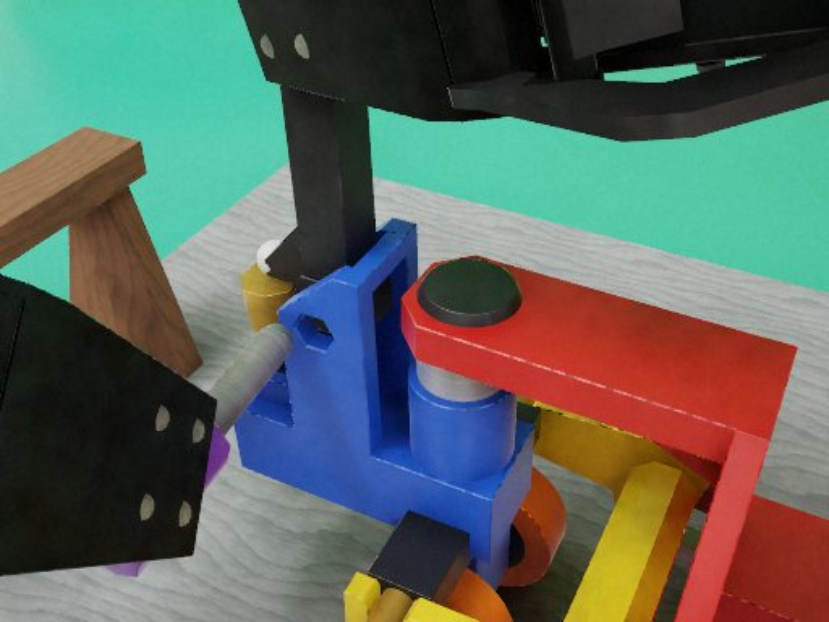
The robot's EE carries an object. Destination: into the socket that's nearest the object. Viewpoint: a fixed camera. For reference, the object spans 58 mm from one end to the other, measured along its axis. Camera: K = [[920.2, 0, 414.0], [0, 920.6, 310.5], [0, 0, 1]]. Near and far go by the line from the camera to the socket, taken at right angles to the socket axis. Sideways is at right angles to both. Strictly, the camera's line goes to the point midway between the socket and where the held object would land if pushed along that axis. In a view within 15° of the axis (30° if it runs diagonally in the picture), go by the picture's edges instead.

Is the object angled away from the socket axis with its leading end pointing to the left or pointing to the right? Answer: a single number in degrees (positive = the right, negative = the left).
-3.8
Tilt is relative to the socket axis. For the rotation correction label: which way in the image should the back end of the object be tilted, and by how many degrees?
Left, 3.8°
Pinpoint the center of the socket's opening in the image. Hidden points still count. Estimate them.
(313, 333)
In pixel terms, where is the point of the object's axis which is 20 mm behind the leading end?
(228, 398)
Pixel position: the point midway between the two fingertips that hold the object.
(140, 471)
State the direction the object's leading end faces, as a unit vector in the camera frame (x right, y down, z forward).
[0.43, -0.61, 0.66]
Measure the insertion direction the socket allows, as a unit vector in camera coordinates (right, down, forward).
[0.46, -0.55, 0.69]
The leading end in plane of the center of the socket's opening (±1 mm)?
no
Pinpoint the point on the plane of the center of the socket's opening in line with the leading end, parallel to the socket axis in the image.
(290, 324)
